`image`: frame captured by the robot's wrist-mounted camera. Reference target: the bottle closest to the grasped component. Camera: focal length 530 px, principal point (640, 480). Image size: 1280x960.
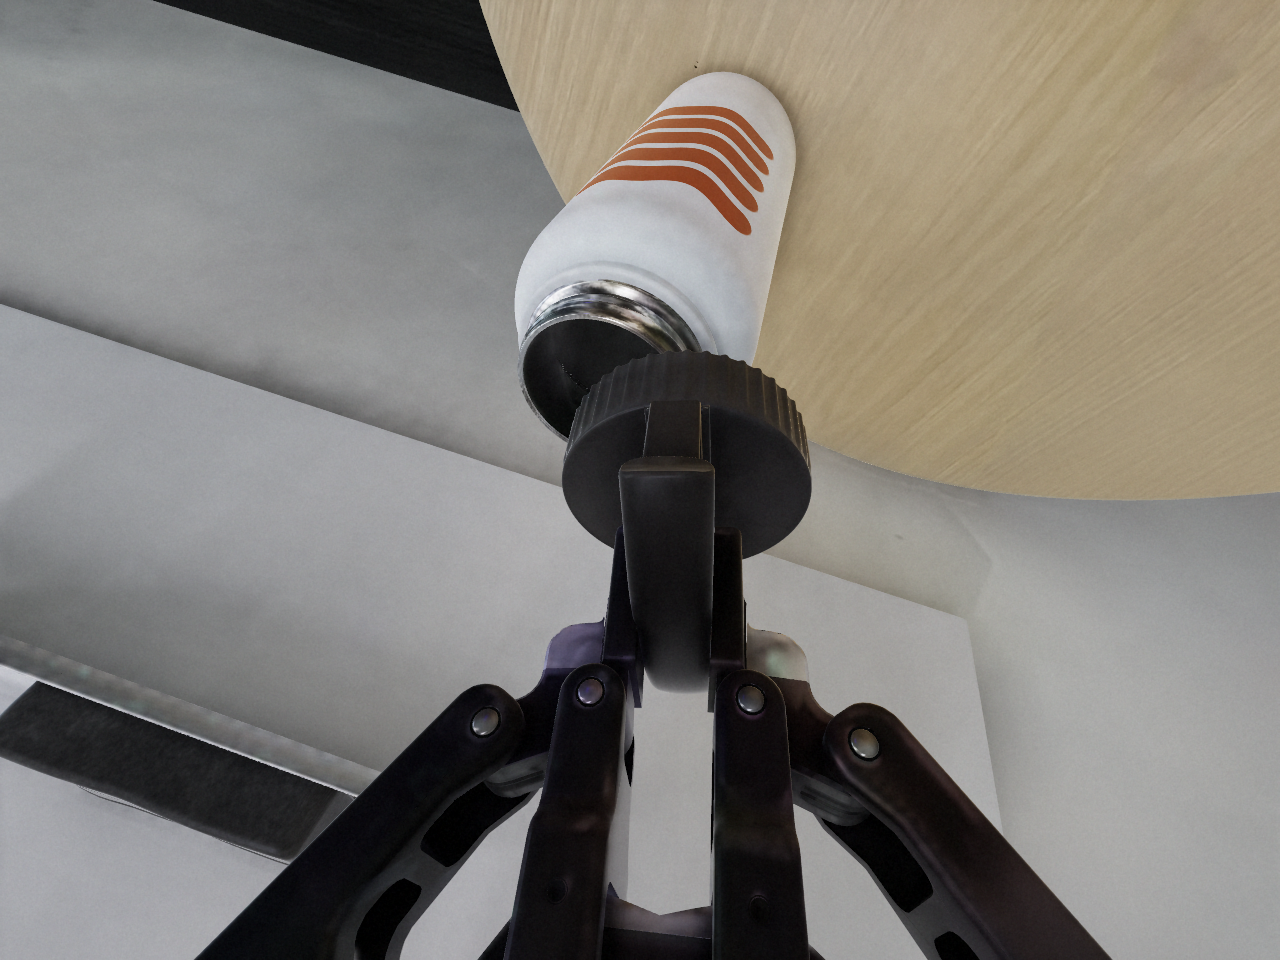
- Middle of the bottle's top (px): (600, 395)
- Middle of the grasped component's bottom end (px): (686, 447)
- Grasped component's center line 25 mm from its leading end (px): (682, 511)
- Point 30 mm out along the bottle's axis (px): (567, 459)
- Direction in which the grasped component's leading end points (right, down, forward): [0.09, -0.74, 0.67]
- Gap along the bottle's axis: 13 mm
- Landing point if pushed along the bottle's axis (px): (694, 419)

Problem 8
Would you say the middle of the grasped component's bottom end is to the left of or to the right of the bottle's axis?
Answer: Right

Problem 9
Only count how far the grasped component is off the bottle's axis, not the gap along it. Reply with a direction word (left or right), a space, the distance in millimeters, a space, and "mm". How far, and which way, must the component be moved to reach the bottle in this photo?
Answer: left 31 mm

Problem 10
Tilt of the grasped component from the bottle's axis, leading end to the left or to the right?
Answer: Left

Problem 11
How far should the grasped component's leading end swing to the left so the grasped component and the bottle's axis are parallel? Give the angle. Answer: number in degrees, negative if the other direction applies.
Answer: -9
